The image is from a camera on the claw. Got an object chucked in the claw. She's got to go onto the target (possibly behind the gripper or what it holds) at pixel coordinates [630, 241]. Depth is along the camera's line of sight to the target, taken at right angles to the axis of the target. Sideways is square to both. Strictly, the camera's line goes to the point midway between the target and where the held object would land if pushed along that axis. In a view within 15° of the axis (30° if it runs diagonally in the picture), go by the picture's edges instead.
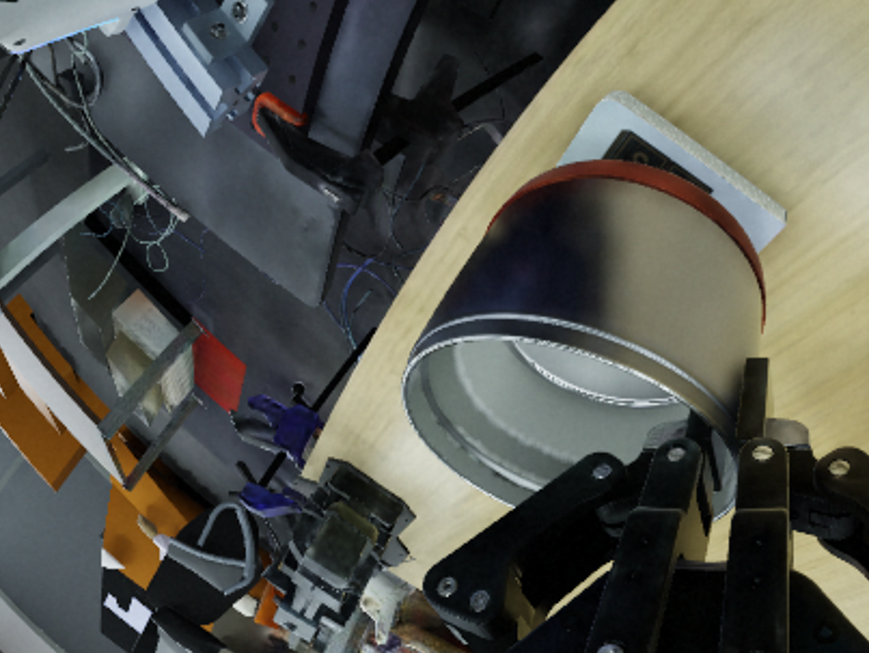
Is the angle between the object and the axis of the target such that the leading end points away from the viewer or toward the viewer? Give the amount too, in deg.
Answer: toward, 6°

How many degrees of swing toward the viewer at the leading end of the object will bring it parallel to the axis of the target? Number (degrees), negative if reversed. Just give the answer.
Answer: -6

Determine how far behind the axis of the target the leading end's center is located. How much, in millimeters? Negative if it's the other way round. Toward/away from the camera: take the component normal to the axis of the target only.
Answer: 4.2

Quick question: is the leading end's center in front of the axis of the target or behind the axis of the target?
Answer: behind

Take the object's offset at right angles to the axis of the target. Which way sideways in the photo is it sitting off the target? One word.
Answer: right

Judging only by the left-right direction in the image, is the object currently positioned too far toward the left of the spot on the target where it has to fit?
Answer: No

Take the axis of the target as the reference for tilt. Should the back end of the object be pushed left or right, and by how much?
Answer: Left, 3°

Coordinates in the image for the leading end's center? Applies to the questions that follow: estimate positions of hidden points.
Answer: (625, 278)

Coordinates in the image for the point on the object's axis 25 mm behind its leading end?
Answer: (609, 322)

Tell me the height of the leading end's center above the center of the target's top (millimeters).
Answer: 19.5 mm

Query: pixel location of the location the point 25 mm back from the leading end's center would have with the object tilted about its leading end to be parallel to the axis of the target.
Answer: (607, 316)

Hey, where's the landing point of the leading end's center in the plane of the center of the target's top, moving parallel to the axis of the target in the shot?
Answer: (636, 253)
